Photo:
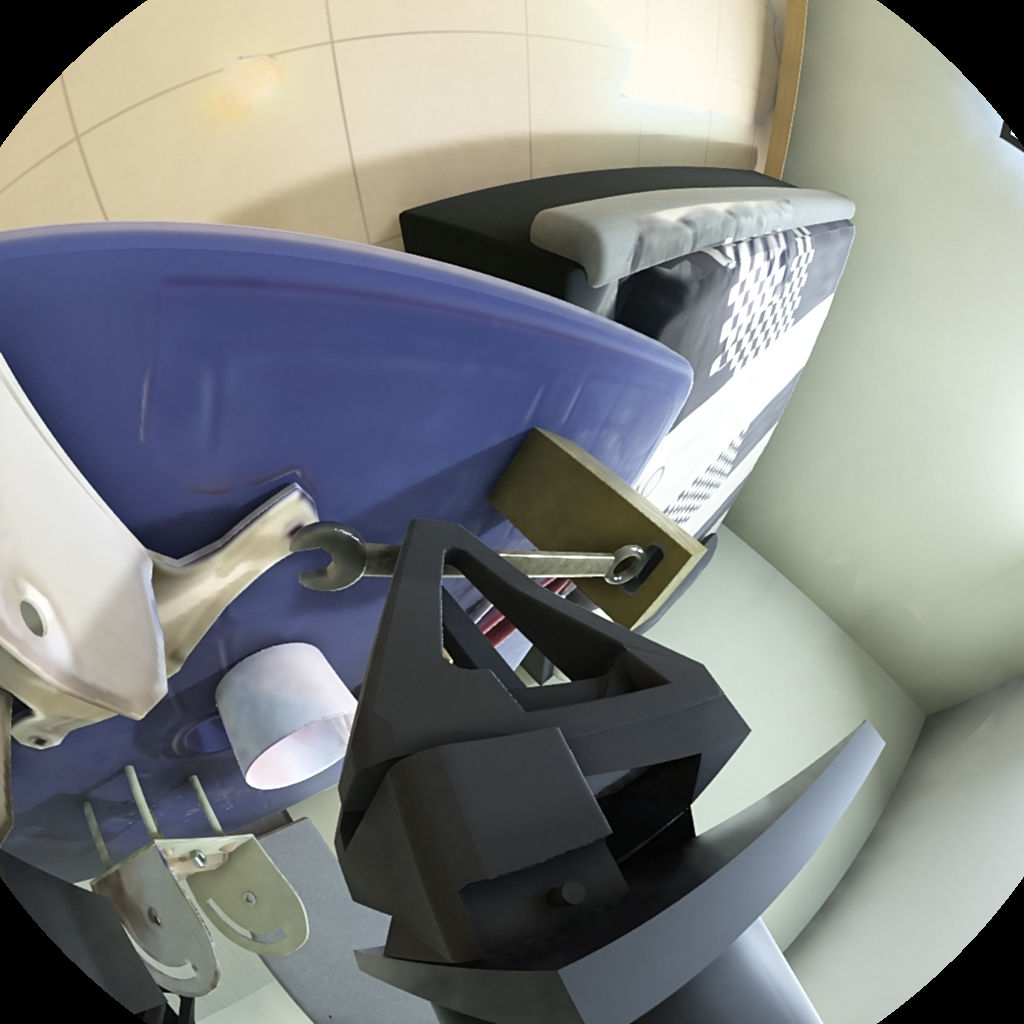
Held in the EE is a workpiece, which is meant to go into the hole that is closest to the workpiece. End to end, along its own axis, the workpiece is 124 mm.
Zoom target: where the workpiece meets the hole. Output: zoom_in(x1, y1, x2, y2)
zoom_in(510, 440, 720, 650)
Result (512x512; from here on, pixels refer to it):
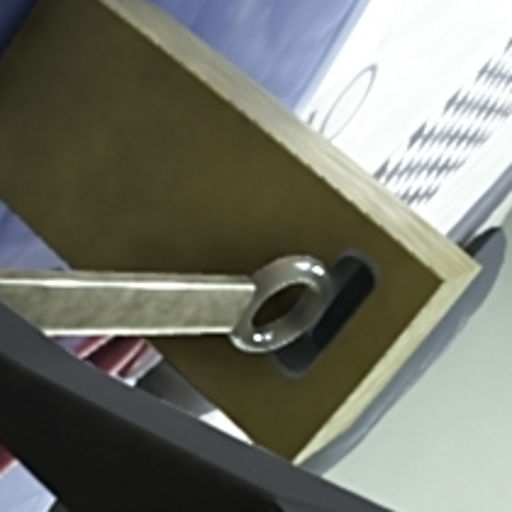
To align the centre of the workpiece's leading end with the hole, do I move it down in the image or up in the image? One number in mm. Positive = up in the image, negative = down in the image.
-1.6
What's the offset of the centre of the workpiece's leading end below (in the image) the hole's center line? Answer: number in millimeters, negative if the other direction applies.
-1.6
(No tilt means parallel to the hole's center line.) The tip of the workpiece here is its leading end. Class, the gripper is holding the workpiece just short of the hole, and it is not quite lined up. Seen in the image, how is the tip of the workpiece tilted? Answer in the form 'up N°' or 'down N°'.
down 11.1°
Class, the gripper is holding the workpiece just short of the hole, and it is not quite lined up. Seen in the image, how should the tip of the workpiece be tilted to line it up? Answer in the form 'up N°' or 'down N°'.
up 11.1°
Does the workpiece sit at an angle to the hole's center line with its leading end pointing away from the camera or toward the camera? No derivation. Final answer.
Toward
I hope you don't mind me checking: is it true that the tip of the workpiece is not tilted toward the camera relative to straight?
No
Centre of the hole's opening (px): (322, 314)
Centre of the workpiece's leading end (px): (319, 304)
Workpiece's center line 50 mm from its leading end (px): (51, 304)
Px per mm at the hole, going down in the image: 6.2
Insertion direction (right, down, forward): [0.55, 0.03, 0.83]
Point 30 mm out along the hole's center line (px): (259, 334)
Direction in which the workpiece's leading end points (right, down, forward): [0.87, 0.07, 0.48]
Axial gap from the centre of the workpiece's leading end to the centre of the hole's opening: 1.1 mm
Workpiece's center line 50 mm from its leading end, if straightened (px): (196, 339)
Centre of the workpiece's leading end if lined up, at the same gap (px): (320, 314)
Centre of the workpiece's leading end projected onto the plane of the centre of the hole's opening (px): (321, 303)
